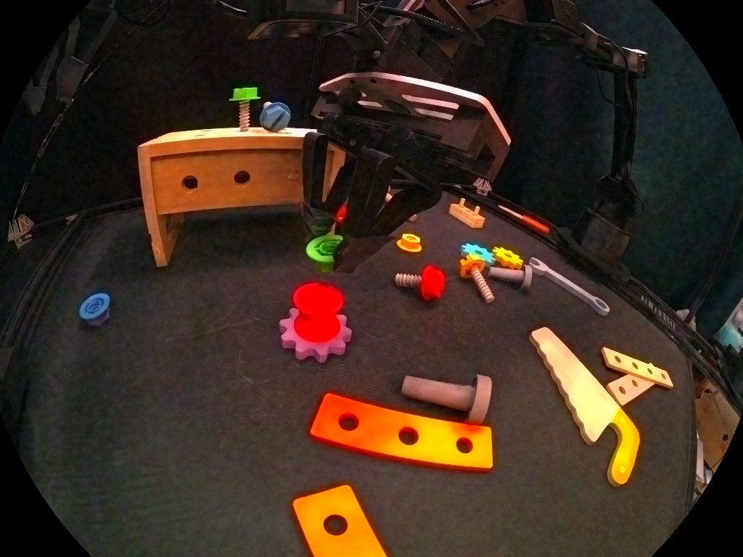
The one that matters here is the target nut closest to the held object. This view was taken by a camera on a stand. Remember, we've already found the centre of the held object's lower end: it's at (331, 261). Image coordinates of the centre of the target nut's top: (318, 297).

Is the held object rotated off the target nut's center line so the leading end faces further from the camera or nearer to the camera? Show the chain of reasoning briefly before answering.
Leading end at (331, 261)
10 mm back along its center line: (331, 250)
If it were straight, that would be at (332, 249)
The difference has a component of 0.6 px nearer to the camera
At about 0.68 px/mm, that's 0.6 / 0.68 = 0.9 mm
Its rear end leans asin(0.9 / 10) = 5° that way, so its leading end points further from the camera
=> further
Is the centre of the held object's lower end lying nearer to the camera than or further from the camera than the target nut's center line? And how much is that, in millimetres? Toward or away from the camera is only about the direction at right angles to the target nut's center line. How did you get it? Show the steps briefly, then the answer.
Leading end at (331, 261), target nut at (318, 297)
Gap along the axis ≈ 16.8 mm
Pushed straight on, it lands at (329, 281)
Its miss has a component of 17.3 px further from the camera
Scale that way ≈ 0.83 px/mm
Offset = 17.3 / 0.83 = 20.8 mm
=> further, 20.8 mm
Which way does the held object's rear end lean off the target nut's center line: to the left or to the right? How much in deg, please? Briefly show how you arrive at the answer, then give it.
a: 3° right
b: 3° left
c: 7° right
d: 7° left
Leading end at (331, 261)
10 mm back along its center line: (331, 250)
If it were straight, that would be at (332, 249)
The difference has a component of 1.9 px to the left
At about 1.43 px/mm, that's 1.9 / 1.43 = 1.3 mm
Its rear end leans asin(1.3 / 10) = 7° that way, so its leading end points to the right
=> d
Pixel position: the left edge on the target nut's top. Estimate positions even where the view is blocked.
(293, 294)
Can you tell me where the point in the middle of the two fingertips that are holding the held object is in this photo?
(321, 260)
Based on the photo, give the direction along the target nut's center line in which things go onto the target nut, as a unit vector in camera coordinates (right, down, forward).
[-0.17, 0.82, 0.54]
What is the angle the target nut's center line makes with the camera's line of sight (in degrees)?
51°
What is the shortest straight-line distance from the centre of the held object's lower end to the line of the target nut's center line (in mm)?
21.8 mm
